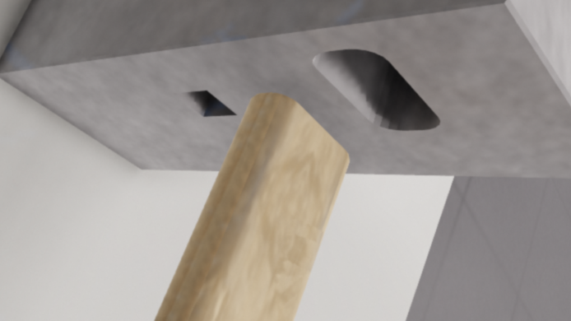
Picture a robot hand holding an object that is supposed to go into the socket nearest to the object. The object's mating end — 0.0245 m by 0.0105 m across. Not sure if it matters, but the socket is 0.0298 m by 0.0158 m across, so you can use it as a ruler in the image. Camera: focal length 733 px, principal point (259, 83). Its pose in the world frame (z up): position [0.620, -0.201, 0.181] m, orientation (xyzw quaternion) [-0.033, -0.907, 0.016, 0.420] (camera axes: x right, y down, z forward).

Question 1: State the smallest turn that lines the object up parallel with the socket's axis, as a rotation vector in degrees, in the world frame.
[2, -1, 3]
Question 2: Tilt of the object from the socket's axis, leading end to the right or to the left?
right
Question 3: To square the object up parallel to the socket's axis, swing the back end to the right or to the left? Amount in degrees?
3.7 degrees right
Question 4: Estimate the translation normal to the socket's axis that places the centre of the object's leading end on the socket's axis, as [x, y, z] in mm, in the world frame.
[-5.3, 3.6, 9.8]
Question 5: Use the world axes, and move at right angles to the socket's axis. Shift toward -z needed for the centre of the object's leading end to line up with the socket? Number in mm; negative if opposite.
-9.8
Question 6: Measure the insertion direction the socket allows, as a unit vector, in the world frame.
[-0.56, -0.83, 0.00]
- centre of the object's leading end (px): (303, 126)
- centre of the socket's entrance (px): (377, 93)
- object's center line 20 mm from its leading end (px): (265, 223)
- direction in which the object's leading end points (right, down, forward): [0.36, -0.82, 0.44]
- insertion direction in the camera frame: [0.30, -0.85, 0.43]
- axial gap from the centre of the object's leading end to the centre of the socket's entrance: 10.5 mm
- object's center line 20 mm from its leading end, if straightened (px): (272, 226)
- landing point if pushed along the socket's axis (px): (318, 78)
